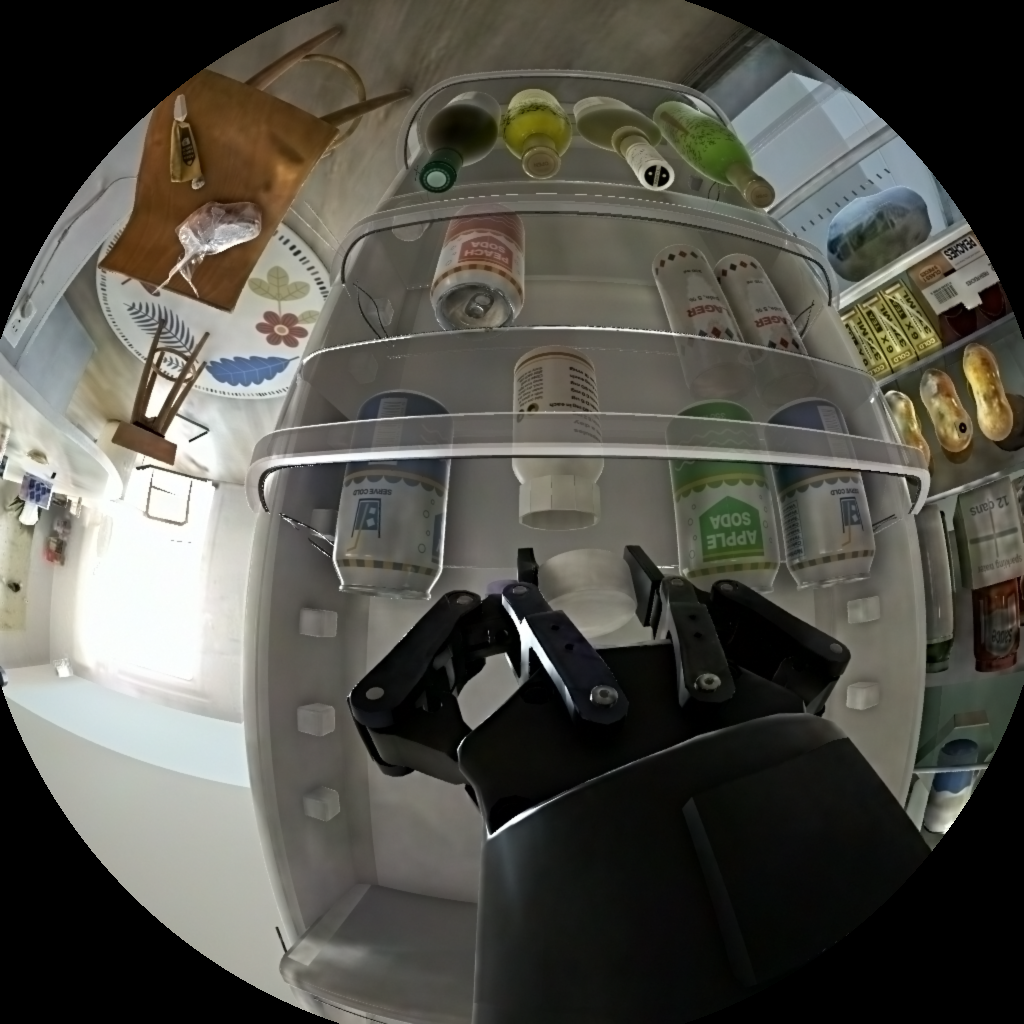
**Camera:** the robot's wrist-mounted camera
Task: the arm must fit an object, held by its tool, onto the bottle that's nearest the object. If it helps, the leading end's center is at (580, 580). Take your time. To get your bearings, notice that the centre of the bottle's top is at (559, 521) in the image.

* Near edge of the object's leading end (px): (578, 548)
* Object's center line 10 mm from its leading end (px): (583, 599)
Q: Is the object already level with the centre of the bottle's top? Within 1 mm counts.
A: No
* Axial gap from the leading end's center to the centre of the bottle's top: 27.4 mm
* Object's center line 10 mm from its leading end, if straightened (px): (580, 603)
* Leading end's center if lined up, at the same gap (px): (559, 580)
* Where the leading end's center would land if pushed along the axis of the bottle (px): (580, 520)
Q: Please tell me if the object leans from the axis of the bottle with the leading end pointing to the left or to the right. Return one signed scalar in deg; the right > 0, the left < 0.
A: -6.0
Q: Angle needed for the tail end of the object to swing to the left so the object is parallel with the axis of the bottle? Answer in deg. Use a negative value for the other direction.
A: +6.0
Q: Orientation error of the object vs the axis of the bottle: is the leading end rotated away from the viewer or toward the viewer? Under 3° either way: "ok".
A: Away
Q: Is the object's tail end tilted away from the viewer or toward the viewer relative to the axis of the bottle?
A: Toward
